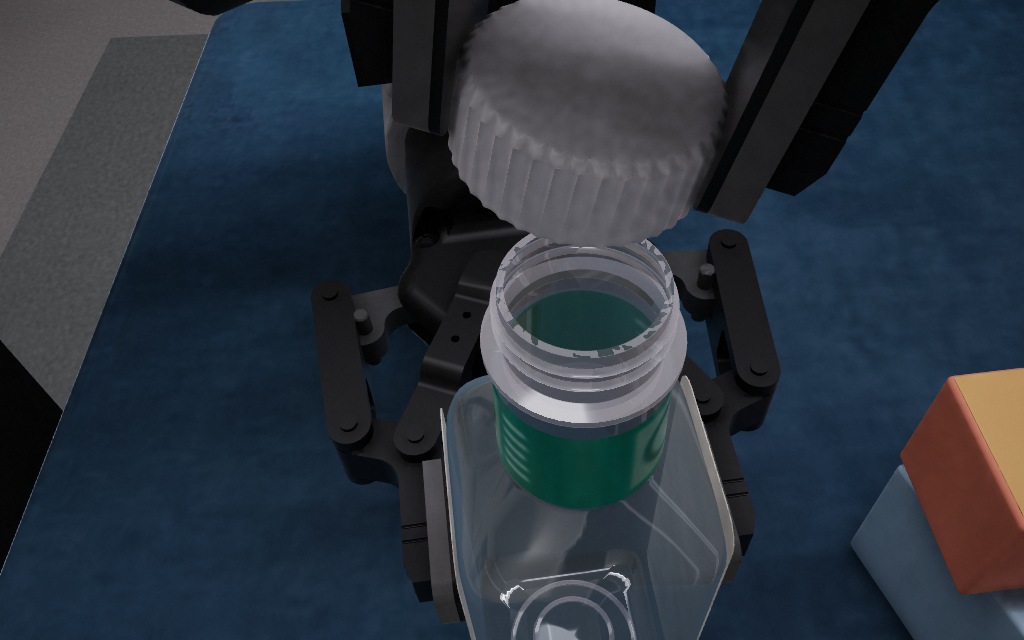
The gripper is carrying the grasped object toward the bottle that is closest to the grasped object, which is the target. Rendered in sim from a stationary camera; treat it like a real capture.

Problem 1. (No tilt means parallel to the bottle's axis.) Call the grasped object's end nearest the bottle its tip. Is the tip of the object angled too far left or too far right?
Too far left
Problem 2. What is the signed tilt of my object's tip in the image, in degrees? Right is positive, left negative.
-12°
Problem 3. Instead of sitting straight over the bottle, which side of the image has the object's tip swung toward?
Left
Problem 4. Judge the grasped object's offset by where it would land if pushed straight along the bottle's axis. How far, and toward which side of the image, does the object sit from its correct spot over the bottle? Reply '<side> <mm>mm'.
left 1mm
